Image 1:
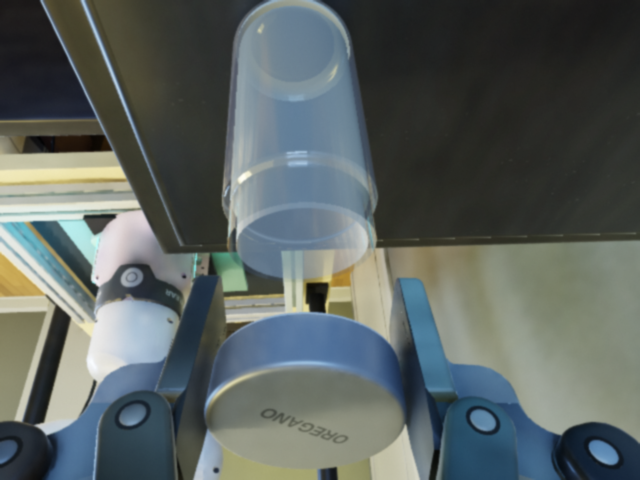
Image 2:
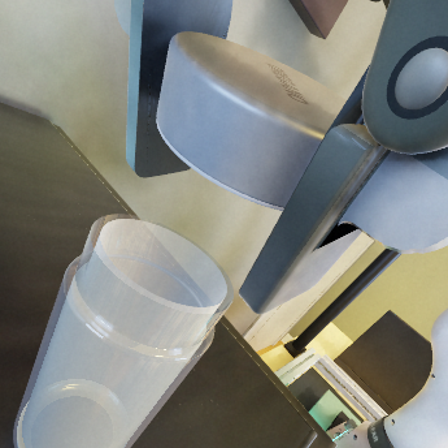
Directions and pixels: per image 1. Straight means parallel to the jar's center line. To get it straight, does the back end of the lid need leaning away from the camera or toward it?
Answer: Away from the camera
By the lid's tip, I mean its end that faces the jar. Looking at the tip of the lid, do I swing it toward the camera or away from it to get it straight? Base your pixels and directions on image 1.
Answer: Toward
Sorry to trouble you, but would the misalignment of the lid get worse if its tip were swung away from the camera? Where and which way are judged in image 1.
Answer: Yes
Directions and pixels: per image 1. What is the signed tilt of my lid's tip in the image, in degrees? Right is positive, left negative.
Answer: 3°
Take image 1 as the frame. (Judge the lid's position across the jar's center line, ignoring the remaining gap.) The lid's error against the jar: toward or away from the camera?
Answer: Away
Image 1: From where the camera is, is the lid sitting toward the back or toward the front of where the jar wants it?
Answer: back
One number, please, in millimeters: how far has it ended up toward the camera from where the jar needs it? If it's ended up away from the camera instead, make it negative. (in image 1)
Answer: -7.8 mm
